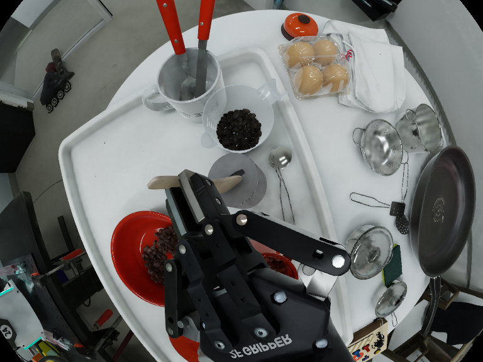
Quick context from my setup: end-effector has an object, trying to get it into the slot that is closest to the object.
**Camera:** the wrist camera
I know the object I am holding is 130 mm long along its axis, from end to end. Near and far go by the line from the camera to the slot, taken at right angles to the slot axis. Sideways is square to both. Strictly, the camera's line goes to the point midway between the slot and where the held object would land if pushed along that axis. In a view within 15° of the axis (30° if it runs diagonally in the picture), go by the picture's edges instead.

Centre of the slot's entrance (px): (231, 178)
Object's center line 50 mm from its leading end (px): (214, 184)
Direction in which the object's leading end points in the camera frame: [0.34, 0.03, 0.94]
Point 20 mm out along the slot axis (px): (224, 175)

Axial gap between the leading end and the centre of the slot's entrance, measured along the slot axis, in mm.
Unclear from this far: about 0 to 19 mm. A closer look would help.
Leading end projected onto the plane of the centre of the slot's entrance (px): (235, 184)
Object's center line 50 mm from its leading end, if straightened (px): (214, 174)

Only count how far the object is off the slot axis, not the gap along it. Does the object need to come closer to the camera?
No.

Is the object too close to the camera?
Yes.

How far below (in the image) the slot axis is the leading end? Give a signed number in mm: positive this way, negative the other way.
4

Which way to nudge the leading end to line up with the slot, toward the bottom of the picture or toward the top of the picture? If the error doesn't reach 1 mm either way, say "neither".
Up

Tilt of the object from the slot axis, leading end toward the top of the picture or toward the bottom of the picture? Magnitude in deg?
Up, 8.9°

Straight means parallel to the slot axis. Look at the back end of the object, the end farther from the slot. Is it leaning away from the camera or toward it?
Toward it

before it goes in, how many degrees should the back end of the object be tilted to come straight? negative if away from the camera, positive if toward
-4.4°
